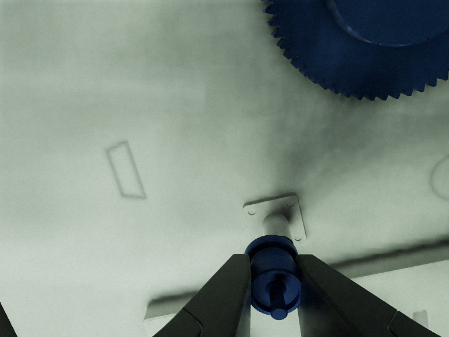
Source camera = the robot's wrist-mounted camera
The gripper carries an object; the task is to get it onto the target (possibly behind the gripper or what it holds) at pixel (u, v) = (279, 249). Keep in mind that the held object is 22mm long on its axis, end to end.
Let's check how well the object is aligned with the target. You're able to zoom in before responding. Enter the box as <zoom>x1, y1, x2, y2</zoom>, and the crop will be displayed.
<zoom>180, 187, 330, 337</zoom>
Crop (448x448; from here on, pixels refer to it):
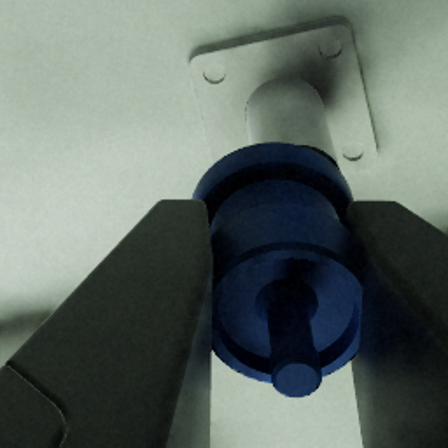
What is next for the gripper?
Shift the object 2.9 mm to the right and 1.8 mm further from the camera. Then push it straight on.
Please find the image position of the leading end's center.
[271, 210]
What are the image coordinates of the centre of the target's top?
[299, 187]
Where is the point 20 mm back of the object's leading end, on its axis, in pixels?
[292, 357]
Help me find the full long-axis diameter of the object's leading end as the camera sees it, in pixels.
165 px
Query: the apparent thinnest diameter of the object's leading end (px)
139 px
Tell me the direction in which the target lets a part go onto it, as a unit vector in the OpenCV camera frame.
[0.03, -0.33, 0.94]
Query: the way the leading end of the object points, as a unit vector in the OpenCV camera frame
[0.02, -0.35, 0.94]
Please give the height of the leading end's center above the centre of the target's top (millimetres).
6.5 mm
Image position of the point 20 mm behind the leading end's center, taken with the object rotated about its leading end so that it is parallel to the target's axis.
[291, 351]
